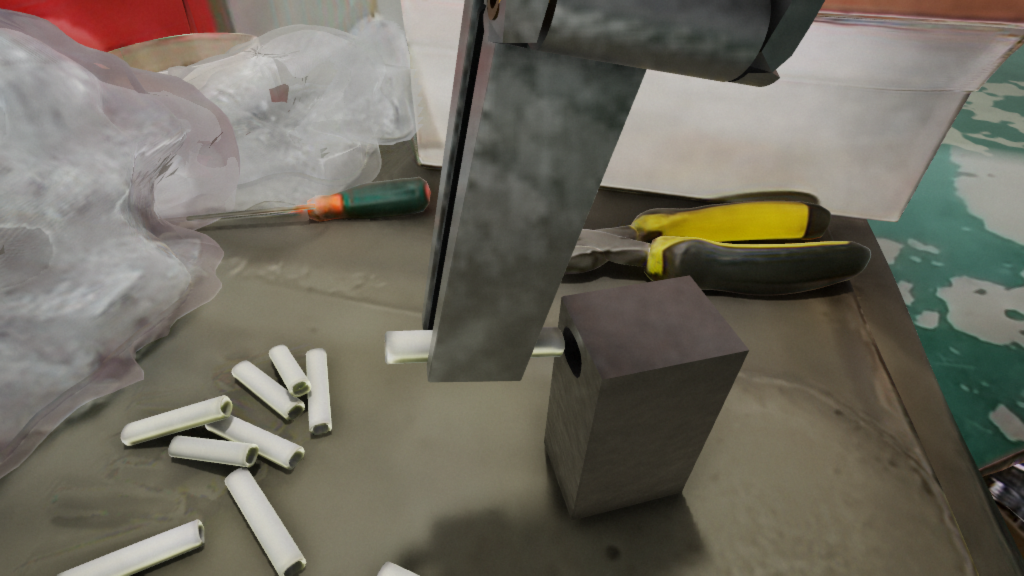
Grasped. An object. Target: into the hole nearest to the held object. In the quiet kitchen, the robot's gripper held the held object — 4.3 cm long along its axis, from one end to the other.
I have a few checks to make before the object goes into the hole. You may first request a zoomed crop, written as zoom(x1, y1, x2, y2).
zoom(510, 280, 640, 410)
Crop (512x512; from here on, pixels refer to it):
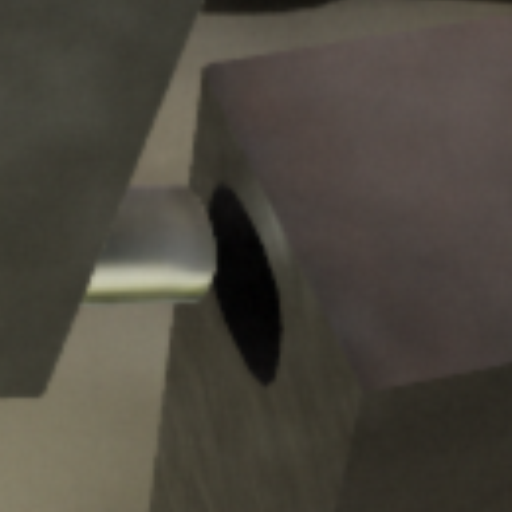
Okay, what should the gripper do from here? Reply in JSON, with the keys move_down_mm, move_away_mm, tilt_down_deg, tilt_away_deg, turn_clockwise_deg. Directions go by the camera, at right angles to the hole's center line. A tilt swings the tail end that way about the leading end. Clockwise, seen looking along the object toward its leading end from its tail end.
{"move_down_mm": 3.1, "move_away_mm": 2.9, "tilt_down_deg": 8, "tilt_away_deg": 5, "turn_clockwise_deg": 0}
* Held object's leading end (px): (197, 241)
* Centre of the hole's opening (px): (242, 283)
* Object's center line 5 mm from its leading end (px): (122, 244)
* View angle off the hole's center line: 73 degrees
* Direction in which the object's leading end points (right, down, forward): [0.96, -0.01, 0.27]
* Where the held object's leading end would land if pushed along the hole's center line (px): (246, 232)
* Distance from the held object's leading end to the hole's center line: 4.3 mm
